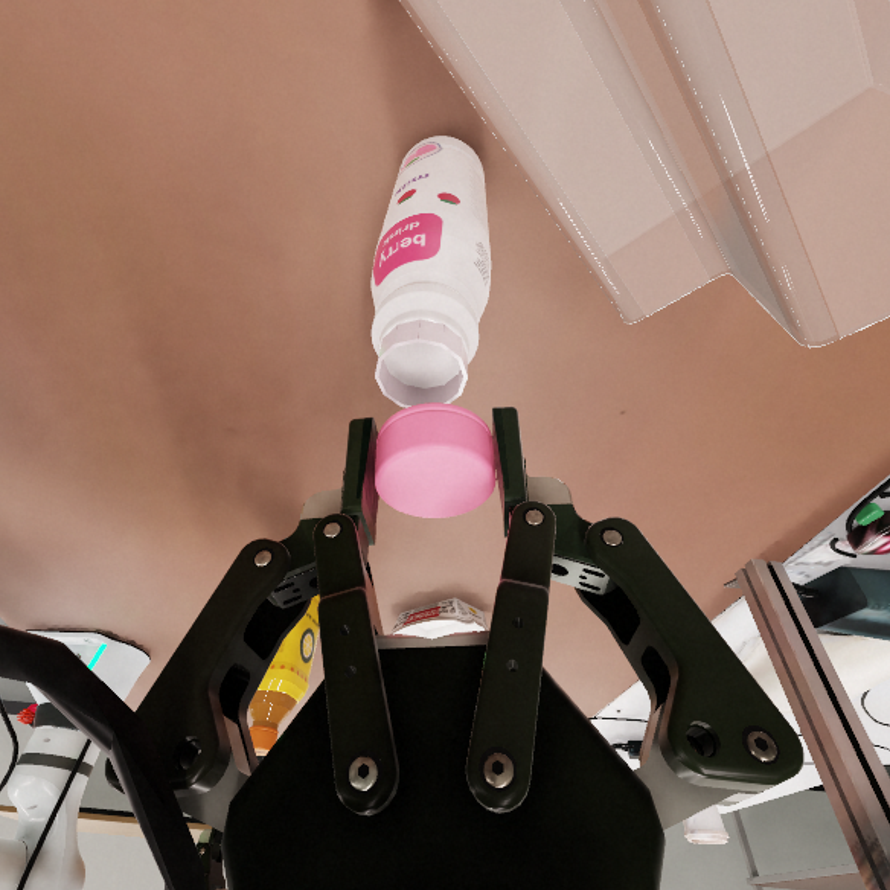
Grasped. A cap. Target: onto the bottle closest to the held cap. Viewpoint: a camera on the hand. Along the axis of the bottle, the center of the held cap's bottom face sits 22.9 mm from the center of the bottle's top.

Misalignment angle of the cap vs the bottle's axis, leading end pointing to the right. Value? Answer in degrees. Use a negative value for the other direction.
-3.7

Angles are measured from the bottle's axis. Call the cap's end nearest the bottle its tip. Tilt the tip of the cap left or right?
Right

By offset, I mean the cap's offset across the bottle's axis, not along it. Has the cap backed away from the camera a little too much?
Yes

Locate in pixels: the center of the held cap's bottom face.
(434, 441)

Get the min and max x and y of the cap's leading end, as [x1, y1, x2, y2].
[377, 401, 492, 476]

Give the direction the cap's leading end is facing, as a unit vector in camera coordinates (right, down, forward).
[0.00, -0.72, 0.69]

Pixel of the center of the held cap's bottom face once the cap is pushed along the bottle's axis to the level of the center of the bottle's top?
(437, 397)

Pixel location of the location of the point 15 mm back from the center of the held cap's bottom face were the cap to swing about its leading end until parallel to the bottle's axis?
(432, 475)
